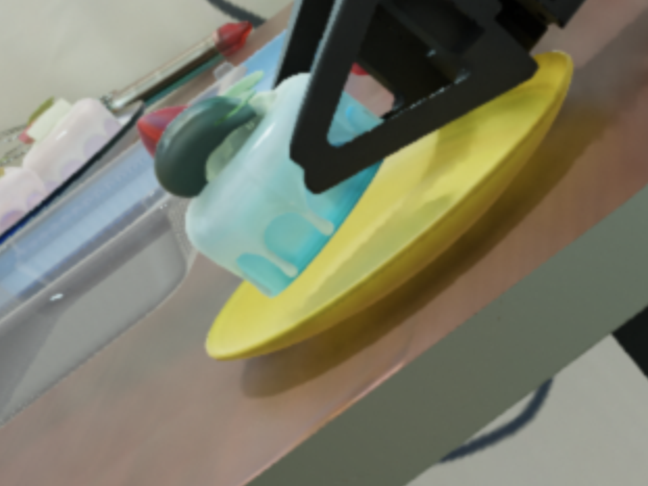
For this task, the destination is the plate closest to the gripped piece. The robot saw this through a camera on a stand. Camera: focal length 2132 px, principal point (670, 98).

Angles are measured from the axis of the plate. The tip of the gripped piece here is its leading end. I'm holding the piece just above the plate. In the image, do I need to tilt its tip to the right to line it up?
No
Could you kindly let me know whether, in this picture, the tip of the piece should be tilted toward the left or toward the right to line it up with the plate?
The tip should be tilted toward the left.
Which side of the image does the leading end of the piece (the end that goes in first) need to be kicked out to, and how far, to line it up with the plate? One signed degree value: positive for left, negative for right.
13°
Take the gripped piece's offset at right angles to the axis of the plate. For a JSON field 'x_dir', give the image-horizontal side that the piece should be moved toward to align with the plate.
right
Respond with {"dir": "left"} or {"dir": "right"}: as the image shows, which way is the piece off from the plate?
{"dir": "left"}
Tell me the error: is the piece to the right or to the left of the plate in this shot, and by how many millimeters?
To the left, 17.0 millimeters
